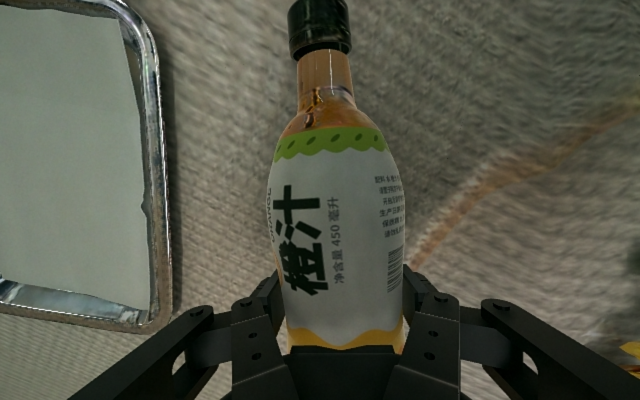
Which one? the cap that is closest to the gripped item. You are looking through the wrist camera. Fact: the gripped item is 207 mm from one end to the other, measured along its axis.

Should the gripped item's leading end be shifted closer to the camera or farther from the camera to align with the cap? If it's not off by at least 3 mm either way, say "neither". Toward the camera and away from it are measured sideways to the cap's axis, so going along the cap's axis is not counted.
neither
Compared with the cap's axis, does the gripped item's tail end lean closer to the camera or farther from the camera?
closer
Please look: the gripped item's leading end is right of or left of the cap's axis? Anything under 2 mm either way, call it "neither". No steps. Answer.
neither
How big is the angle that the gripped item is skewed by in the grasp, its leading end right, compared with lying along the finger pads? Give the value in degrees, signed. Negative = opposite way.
-1
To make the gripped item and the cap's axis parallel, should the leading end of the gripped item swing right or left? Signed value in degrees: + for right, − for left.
0
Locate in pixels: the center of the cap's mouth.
(321, 53)
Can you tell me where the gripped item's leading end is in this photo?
(322, 64)
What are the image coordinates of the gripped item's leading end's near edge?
(321, 49)
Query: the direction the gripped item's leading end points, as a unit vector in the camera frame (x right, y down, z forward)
[-0.09, -0.99, -0.06]
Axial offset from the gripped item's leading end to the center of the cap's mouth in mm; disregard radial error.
5.6 mm
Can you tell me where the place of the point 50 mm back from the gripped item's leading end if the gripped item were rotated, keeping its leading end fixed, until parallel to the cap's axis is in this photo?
(331, 163)
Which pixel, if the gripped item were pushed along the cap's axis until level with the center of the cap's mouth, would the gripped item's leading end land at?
(321, 52)
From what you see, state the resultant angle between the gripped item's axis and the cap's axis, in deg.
12°
